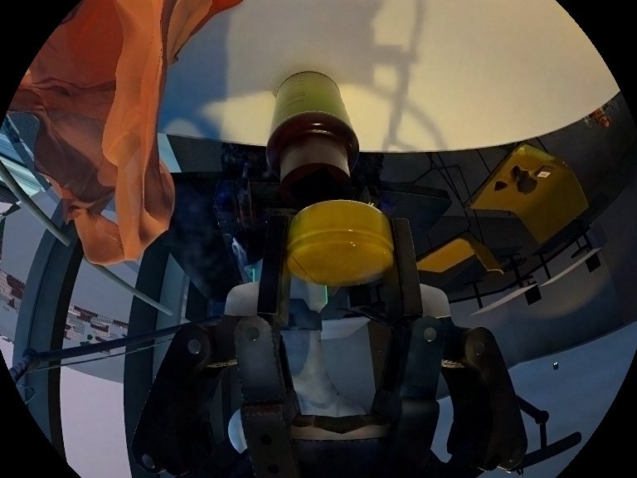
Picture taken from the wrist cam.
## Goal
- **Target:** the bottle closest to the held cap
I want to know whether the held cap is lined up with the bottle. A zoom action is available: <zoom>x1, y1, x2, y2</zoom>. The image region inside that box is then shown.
<zoom>220, 80, 430, 290</zoom>
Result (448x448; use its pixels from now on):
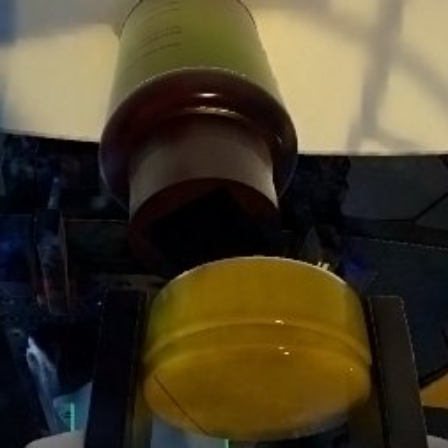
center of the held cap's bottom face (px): (256, 326)
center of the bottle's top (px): (205, 237)
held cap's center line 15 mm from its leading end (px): (256, 399)
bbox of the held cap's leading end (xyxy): [150, 256, 363, 374]
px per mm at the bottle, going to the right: 4.7
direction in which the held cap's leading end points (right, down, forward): [0.04, -0.86, 0.51]
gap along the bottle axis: 22.4 mm
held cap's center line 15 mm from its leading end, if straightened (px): (266, 398)
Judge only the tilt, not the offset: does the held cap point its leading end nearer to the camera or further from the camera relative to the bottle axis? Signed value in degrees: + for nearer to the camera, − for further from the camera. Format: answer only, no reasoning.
1
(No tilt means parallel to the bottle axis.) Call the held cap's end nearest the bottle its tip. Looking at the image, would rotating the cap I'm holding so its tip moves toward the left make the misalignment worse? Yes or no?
No
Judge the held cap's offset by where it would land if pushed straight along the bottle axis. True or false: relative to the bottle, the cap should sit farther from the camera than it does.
False
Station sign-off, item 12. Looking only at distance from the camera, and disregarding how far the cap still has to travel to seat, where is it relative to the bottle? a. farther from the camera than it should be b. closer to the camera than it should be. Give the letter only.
a
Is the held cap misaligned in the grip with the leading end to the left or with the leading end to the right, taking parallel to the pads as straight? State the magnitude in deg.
right, 1°
